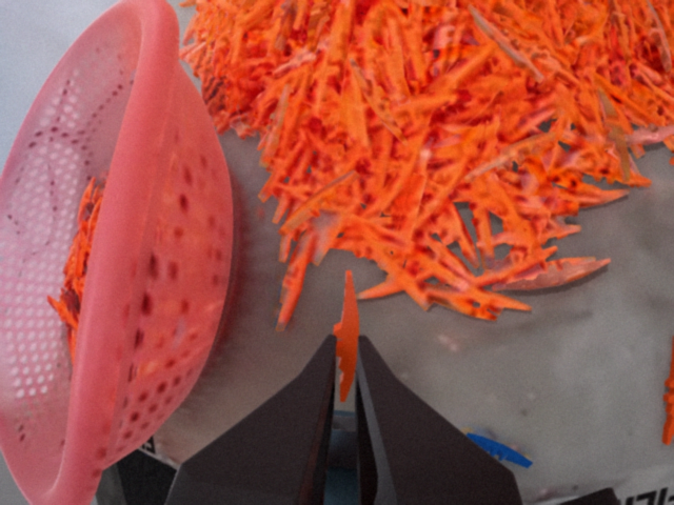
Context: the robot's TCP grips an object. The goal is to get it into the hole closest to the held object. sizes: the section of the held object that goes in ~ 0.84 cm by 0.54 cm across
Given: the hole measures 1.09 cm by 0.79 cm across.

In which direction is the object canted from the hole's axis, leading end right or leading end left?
right

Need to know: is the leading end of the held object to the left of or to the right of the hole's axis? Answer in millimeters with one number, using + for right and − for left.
-3.2

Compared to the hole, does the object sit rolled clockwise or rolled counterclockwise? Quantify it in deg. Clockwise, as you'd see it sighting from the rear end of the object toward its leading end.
counterclockwise, 1°

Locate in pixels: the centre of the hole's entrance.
(346,423)

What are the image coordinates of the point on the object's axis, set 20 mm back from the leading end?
(346,351)

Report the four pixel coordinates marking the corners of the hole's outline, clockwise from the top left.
(333,415), (360,418), (360,431), (332,428)

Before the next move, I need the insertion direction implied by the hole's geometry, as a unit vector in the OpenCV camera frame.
[-0.12, 0.97, 0.22]

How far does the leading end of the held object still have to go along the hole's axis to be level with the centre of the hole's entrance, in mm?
12.6 mm

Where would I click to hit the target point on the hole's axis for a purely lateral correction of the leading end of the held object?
(351,398)

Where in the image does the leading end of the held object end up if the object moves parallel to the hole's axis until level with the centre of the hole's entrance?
(338,422)

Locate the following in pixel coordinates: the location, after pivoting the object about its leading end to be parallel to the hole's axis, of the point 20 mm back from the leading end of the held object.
(350,351)

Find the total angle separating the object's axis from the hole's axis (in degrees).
4°
